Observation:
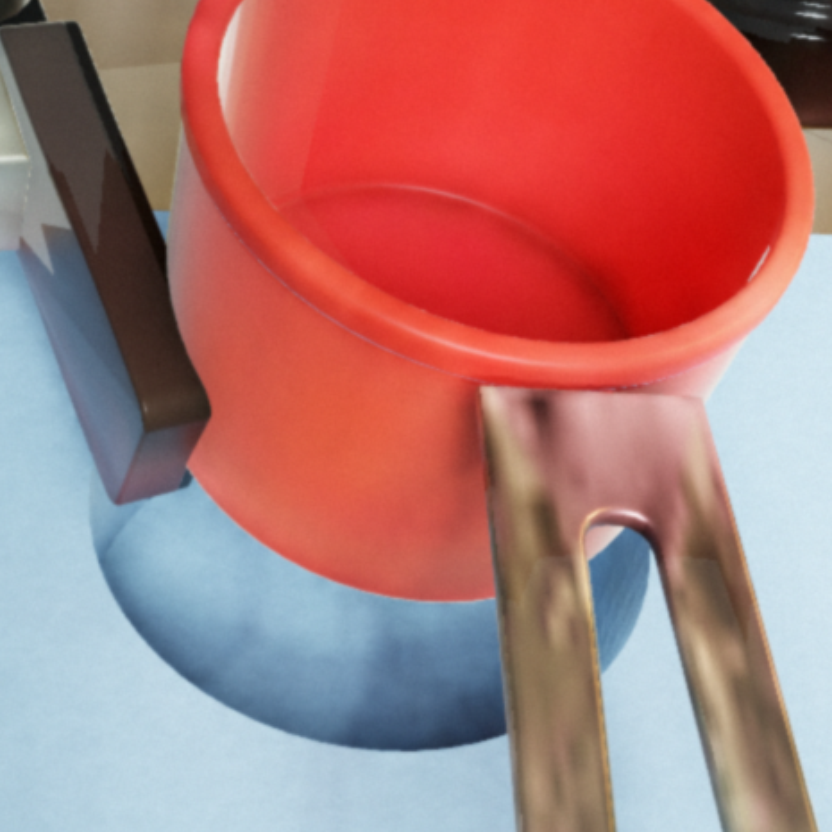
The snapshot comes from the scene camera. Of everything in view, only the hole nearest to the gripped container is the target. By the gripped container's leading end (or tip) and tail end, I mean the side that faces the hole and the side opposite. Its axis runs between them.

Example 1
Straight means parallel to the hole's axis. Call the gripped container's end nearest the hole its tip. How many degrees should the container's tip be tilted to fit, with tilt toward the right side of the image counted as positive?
4°
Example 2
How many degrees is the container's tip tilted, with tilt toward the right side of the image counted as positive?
-4°
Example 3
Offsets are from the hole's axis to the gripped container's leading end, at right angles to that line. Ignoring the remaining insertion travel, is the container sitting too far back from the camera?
Yes.
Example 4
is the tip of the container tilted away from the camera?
yes
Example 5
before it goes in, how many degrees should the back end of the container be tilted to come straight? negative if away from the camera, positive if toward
-7°
